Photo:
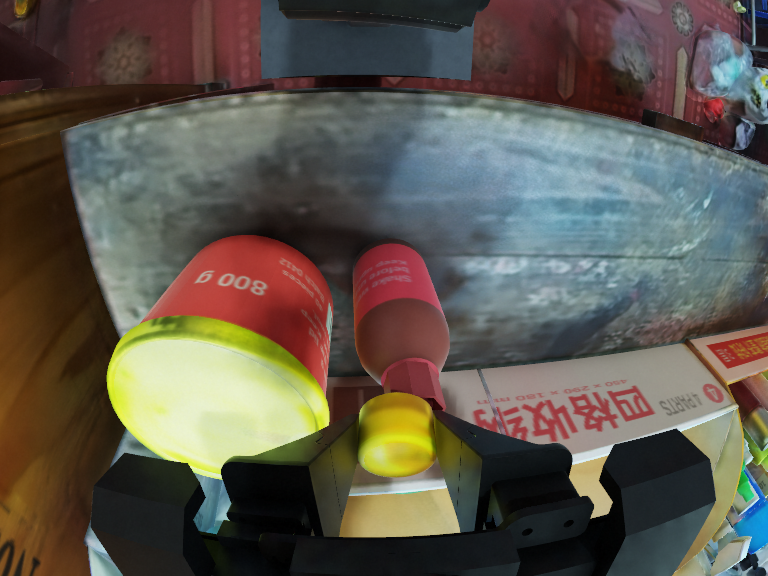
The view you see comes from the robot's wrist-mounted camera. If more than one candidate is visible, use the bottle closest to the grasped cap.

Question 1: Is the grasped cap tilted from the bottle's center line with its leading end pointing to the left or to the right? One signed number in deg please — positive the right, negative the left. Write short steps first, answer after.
Leading end at (396, 413)
20 mm back along its center line: (397, 448)
If it were straight, that would be at (401, 448)
The difference has a component of 4.2 px to the left
At about 2.32 px/mm, that's 4.2 / 2.32 = 1.8 mm
Its tail end leans asin(1.8 / 20) = 5° that way, so its leading end points to the right
Answer: 5
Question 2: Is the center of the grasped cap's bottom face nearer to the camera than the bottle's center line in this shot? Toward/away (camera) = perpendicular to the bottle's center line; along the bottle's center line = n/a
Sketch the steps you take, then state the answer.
Leading end at (396, 413), bottle at (416, 413)
Gap along the axis ≈ 2.2 mm
Pushed straight on, it lands at (395, 409)
Its miss has a component of 7.4 px nearer to the camera
Scale that way ≈ 1.29 px/mm
Offset = 7.4 / 1.29 = 5.7 mm
Answer: Yes
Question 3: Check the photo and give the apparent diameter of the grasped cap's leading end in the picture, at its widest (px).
70 px
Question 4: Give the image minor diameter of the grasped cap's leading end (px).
43 px
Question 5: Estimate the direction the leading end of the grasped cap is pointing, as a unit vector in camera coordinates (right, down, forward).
[0.00, -0.54, 0.84]
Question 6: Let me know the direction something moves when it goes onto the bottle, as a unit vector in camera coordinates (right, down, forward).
[-0.09, -0.53, 0.85]
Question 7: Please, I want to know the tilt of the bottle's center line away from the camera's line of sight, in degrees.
52°
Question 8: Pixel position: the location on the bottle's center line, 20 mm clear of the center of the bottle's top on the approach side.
(423, 447)
